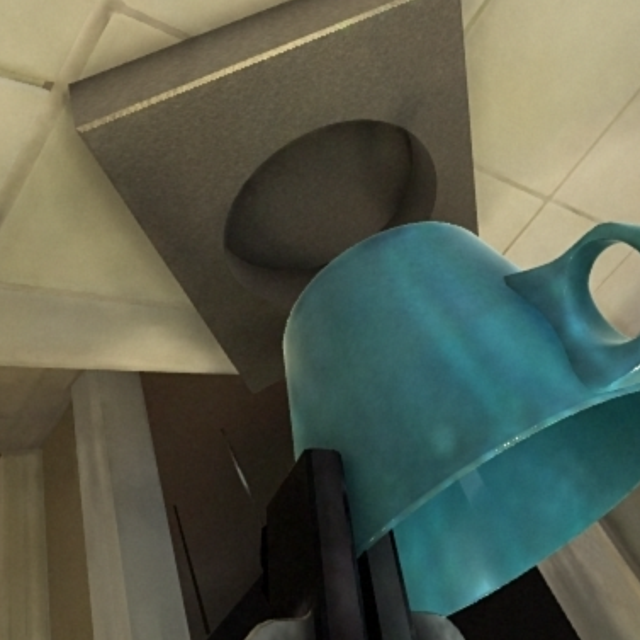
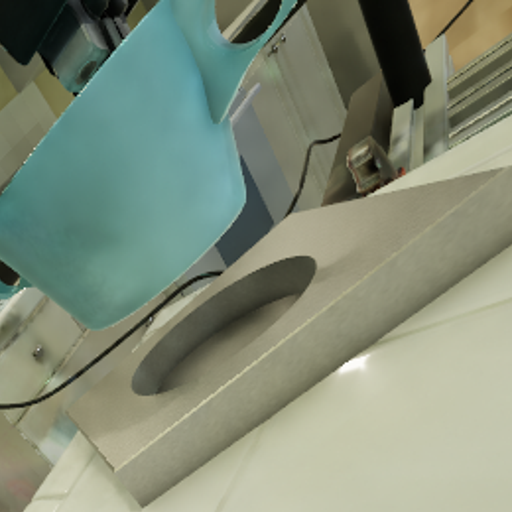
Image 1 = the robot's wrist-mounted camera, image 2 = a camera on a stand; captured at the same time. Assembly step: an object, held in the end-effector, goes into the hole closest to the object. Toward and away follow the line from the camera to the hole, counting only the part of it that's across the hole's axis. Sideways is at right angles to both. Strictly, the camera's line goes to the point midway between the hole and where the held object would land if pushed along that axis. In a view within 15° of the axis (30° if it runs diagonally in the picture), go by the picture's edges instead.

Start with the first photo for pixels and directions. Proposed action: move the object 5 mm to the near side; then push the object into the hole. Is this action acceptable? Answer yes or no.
Yes. It's already straight, so go ahead.
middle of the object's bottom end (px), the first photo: (391, 305)
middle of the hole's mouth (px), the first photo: (339, 220)
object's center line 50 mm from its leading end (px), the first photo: (482, 461)
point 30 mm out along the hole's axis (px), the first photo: (379, 283)
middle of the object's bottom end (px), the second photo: (161, 271)
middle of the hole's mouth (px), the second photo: (211, 329)
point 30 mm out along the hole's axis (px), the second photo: (177, 272)
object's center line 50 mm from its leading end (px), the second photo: (93, 160)
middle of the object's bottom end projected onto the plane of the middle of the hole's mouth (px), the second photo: (202, 337)
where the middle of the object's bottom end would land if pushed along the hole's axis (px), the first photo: (343, 228)

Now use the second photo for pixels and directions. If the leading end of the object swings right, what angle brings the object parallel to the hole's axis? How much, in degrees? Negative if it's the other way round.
0

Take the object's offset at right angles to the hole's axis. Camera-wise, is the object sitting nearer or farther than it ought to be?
nearer

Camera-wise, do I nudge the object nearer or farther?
farther
